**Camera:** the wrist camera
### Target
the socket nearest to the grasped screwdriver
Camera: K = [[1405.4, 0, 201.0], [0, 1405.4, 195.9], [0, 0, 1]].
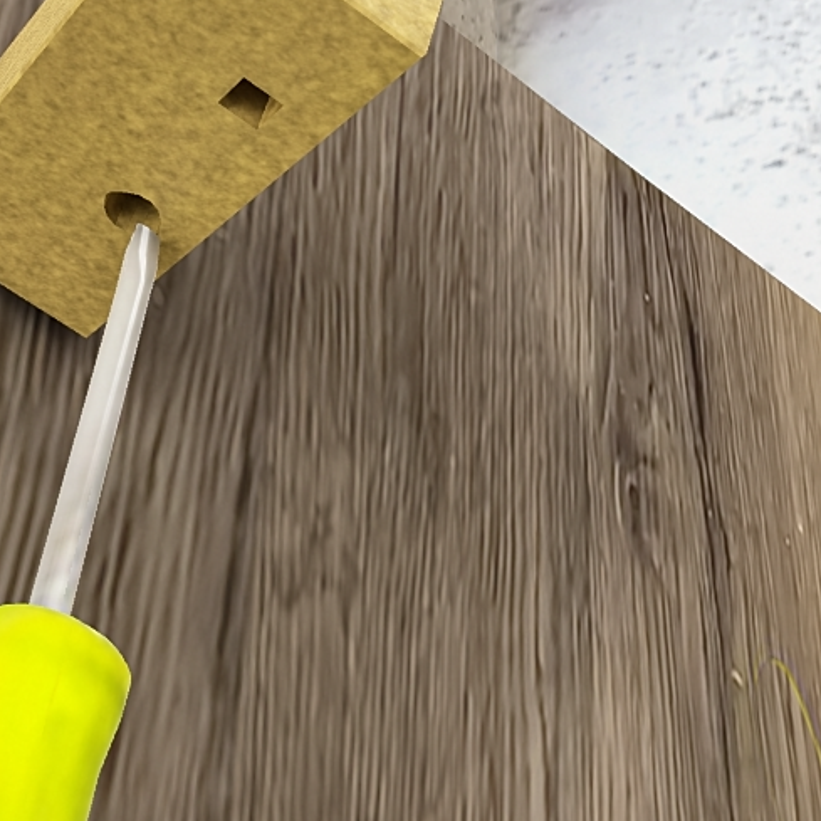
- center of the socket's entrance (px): (132, 213)
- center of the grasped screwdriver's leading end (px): (149, 231)
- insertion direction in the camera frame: [0.29, -0.71, 0.64]
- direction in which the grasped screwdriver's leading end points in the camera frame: [0.14, -0.62, 0.77]
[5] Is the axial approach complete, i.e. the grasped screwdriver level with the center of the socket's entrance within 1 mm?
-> yes
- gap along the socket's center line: 0.8 mm
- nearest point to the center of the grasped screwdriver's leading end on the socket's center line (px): (130, 217)
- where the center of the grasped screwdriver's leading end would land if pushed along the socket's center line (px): (150, 228)
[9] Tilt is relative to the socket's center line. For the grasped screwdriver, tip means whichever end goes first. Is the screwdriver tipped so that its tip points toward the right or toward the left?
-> Its tip points toward the left.
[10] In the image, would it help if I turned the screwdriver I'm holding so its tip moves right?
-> Yes
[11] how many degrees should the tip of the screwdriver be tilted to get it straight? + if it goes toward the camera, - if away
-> +11°
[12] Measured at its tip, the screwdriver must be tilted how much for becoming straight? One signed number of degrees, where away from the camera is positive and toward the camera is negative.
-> -11°
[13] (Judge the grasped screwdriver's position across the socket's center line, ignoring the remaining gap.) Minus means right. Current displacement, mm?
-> -3.5 mm
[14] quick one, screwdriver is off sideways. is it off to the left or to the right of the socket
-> to the right
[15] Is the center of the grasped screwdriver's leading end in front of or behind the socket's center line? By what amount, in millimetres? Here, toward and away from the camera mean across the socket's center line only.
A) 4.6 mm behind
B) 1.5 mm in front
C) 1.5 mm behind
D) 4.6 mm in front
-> C
